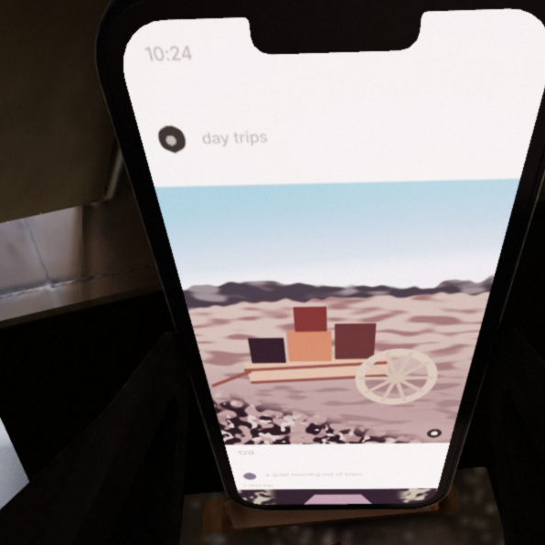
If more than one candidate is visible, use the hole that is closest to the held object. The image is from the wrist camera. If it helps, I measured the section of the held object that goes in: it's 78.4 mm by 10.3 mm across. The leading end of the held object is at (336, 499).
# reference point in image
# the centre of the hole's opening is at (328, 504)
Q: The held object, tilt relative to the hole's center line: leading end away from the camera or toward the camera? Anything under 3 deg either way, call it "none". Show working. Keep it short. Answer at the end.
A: Leading end at (336, 499)
50 mm back along its center line: (336, 416)
If it were straight, that would be at (325, 413)
The difference has a component of 4.5 px toward the camera
At about 2.56 px/mm, that's 4.5 / 2.56 = 1.8 mm
Its tail end leans asin(1.8 / 50) = 2° that way, so its leading end points away from the camera
So: none
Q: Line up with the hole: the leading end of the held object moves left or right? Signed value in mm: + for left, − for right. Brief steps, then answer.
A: Leading end at (336, 499), hole at (328, 504)
Gap along the axis ≈ 3.9 mm
Pushed straight in, it lands at (337, 504)
Its miss has a component of 9.1 px right
Scale that way ≈ 2.67 px/mm
Offset = 9.1 / 2.67 = 3.4 mm
So: 3.4
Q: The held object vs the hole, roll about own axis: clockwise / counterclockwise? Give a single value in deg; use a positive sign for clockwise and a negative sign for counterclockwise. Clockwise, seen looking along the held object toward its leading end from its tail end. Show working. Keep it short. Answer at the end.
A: Across its leading end, its midline runs from (250, 500) to (424, 498)
Matched to the hole, that would run from (250, 504) to (423, 494)
So it's rolled about 4° clockwise
So: 4
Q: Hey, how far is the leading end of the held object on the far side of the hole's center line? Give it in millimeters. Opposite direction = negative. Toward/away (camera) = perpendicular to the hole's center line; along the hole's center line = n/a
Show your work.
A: Leading end at (336, 499), hole at (328, 504)
Gap along the axis ≈ 3.9 mm
Pushed straight in, it lands at (337, 504)
Its miss has a component of 1.2 px toward the camera
Scale that way ≈ 2.31 px/mm
Offset = 1.2 / 2.31 = 0.5 mm
So: -0.5
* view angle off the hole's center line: 31 deg
